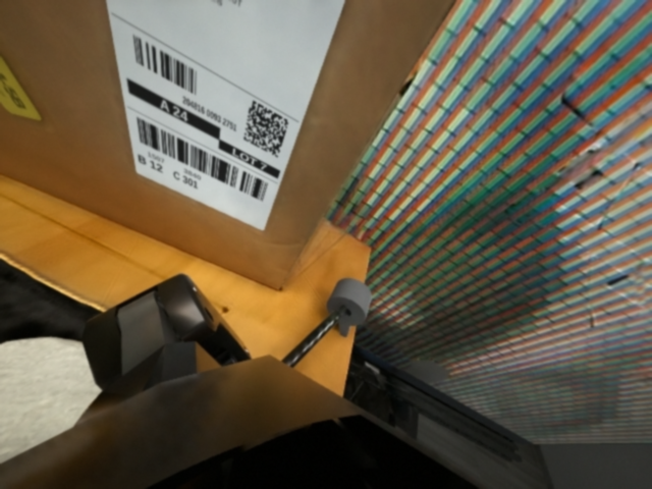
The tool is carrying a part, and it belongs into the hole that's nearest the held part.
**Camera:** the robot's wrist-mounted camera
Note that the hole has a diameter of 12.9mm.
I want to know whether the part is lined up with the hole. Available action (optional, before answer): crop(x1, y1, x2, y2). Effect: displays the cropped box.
crop(270, 260, 380, 370)
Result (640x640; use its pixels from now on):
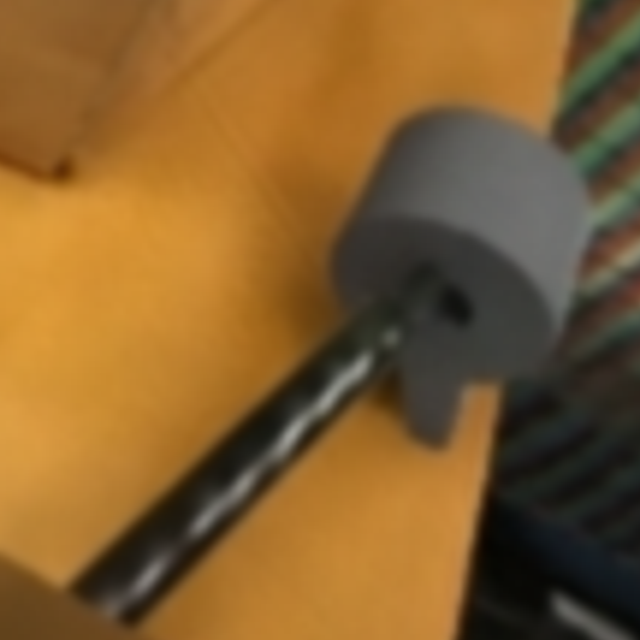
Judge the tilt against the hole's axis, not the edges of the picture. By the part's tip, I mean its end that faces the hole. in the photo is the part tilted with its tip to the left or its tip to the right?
right
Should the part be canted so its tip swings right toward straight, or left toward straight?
Left
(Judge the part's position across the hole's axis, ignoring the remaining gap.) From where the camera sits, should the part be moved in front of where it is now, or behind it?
behind
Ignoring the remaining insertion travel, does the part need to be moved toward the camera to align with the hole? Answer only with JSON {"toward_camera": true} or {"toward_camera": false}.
{"toward_camera": false}
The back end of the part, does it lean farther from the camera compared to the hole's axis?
no
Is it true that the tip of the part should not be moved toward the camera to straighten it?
No
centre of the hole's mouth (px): (438, 303)
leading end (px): (433, 277)
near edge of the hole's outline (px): (446, 281)
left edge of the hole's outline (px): (404, 287)
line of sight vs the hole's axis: 53°
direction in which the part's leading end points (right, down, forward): [0.61, -0.32, 0.72]
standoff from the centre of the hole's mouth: 0.002 m
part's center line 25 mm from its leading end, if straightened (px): (383, 396)
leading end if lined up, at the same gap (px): (435, 310)
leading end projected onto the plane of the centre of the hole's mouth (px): (435, 270)
